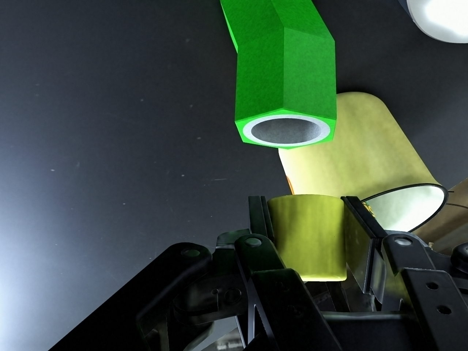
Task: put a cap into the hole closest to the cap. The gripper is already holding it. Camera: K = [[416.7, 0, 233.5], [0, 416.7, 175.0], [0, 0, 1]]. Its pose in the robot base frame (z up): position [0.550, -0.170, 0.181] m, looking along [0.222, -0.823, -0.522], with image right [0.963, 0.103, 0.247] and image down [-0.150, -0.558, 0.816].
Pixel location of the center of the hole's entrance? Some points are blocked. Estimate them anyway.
(285, 132)
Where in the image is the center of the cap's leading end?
(304, 202)
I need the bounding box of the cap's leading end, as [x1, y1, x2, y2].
[266, 193, 343, 210]
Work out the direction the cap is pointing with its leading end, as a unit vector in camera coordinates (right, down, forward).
[0.03, -0.96, 0.28]
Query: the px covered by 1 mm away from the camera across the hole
0.8
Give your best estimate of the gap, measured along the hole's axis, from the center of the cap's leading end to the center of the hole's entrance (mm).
34.3 mm
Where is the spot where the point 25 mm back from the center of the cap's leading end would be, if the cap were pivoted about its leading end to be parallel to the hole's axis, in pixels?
(304, 266)
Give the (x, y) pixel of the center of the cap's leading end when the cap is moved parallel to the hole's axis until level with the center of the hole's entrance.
(304, 122)
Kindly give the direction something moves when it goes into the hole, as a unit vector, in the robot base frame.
[0.24, 0.32, -0.91]
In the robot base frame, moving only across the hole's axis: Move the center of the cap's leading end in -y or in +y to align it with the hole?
-y
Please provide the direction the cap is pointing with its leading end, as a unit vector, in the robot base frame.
[0.23, 0.31, -0.92]
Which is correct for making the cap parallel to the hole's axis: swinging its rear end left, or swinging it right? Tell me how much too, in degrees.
Left, 1°
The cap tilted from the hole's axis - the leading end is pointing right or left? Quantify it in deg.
Left, 1°
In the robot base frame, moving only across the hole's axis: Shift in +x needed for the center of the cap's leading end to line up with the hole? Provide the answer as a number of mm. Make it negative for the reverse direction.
-4.1
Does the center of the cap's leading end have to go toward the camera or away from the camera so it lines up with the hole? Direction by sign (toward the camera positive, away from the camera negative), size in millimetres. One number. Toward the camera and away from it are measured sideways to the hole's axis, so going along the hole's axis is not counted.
-10.2
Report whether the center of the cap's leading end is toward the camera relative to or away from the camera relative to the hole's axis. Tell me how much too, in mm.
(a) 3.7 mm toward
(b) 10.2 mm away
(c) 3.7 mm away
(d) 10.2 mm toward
d
